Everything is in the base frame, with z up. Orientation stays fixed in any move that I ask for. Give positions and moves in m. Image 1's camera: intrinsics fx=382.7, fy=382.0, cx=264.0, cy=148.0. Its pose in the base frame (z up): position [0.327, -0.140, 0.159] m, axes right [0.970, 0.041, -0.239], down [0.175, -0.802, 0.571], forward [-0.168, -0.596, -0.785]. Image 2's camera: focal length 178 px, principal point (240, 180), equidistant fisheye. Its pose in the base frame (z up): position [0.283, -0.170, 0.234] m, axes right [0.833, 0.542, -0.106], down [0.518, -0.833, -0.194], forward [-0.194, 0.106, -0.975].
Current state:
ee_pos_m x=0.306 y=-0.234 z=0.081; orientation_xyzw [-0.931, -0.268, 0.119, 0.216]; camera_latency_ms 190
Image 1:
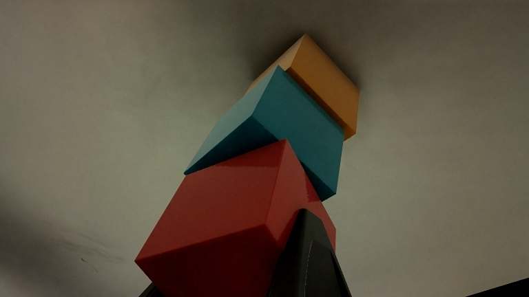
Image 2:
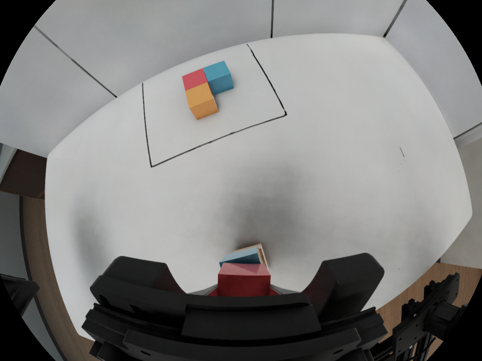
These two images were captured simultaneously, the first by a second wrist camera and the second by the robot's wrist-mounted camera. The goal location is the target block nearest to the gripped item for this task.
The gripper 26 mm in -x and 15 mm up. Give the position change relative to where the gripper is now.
x=-0.026 y=0.000 z=0.015
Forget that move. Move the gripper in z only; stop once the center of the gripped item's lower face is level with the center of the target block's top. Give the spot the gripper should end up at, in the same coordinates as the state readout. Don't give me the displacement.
x=0.306 y=-0.234 z=0.077
